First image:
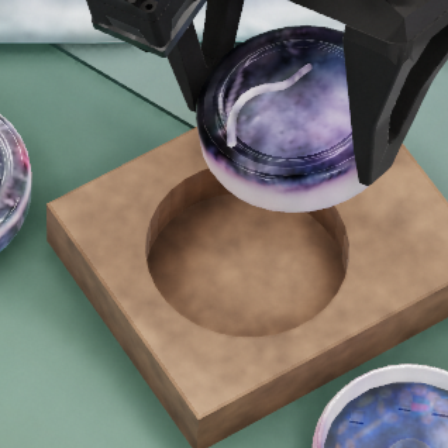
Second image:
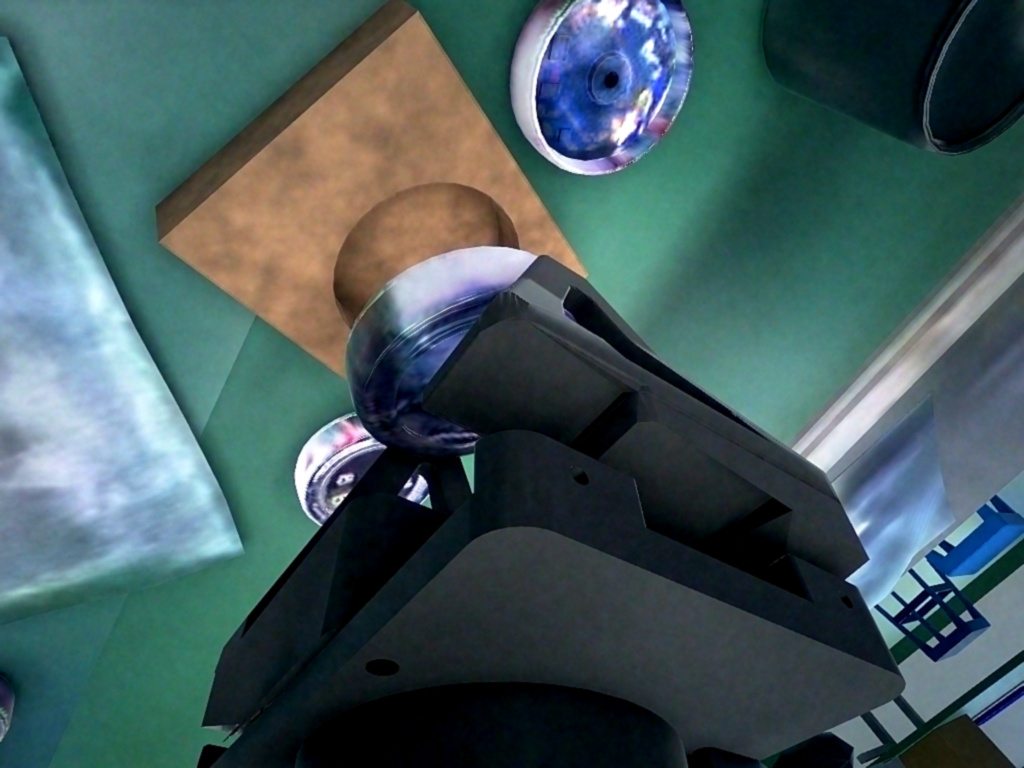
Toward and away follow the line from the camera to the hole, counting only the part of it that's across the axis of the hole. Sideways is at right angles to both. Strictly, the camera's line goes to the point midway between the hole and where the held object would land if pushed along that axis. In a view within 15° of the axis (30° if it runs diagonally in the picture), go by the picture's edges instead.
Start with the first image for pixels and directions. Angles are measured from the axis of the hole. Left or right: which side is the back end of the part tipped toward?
Left

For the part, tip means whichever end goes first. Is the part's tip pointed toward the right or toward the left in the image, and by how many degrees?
Toward the right, 10°

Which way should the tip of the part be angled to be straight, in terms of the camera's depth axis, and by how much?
Away from the camera, 4°

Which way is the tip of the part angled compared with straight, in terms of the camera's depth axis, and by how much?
Toward the camera, 4°

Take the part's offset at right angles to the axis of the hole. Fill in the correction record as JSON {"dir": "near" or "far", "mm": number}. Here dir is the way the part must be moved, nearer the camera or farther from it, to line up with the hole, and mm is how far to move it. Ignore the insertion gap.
{"dir": "near", "mm": 9.9}

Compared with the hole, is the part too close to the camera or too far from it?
Too far

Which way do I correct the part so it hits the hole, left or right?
left
